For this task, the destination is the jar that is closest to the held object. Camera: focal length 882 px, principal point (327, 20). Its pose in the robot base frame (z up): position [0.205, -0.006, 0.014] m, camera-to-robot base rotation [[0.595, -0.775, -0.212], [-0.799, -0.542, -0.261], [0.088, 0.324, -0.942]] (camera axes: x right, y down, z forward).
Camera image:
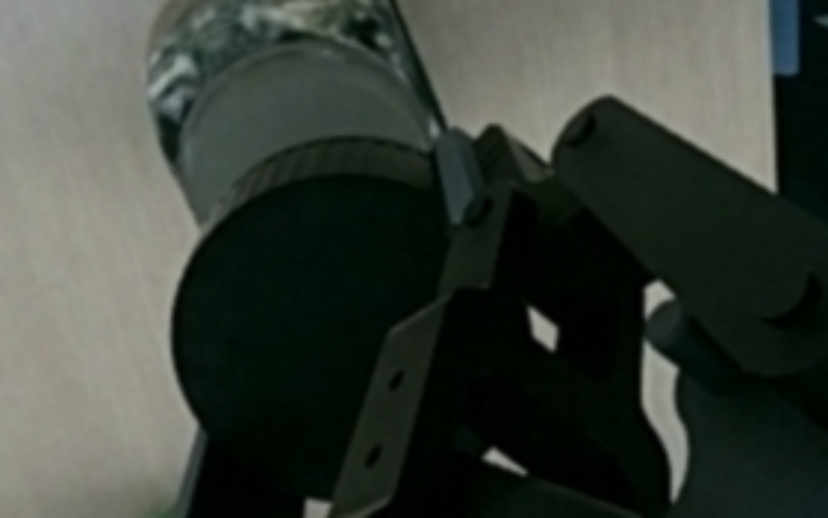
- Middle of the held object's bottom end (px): (354, 290)
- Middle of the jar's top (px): (310, 189)
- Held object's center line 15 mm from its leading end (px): (351, 332)
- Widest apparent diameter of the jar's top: 239 px
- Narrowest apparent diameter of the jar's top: 209 px
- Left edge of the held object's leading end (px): (195, 308)
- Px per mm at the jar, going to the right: 4.4
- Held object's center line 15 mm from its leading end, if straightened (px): (364, 342)
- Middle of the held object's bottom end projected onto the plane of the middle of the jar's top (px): (336, 196)
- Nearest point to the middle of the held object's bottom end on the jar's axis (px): (322, 283)
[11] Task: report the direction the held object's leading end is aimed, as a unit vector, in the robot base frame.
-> [-0.02, -0.20, -0.98]
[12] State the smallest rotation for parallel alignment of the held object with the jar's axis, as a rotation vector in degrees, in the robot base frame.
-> [12, -1, 0]
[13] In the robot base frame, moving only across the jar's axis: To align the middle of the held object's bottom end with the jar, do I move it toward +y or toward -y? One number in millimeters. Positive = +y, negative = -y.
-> 6.2
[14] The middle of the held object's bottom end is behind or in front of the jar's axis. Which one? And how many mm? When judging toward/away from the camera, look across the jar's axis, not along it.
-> Behind, 3.0 mm
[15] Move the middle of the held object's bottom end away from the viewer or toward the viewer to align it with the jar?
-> Toward
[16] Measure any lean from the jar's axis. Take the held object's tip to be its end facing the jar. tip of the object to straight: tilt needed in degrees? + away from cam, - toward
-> -9°
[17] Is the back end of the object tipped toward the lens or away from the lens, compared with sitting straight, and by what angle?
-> Toward the lens, 9°
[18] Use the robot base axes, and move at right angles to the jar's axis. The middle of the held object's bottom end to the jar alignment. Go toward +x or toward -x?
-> -x
